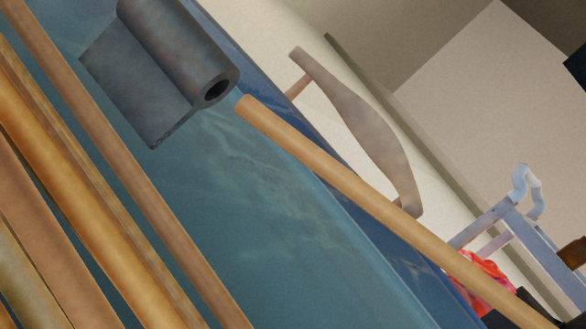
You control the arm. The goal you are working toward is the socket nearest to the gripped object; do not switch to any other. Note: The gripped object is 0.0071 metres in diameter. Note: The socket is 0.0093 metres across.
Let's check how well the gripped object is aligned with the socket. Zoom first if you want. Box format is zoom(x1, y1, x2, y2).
zoom(170, 40, 310, 180)
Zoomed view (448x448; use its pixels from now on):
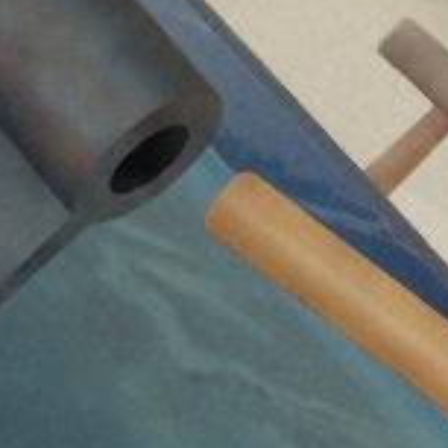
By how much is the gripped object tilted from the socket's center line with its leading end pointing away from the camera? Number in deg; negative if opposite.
-3
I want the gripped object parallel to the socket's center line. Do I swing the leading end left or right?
right
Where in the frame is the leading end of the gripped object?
x=226, y=199
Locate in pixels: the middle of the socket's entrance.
x=149, y=159
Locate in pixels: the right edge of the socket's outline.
x=187, y=127
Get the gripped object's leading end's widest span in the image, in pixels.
75
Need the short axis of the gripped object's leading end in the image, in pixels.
20
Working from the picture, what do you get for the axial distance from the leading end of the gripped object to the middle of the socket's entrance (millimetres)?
7.6
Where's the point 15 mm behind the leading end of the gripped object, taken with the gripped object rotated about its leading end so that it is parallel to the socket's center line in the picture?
x=326, y=317
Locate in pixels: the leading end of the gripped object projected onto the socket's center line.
x=199, y=218
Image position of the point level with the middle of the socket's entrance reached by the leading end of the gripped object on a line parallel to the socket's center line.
x=177, y=141
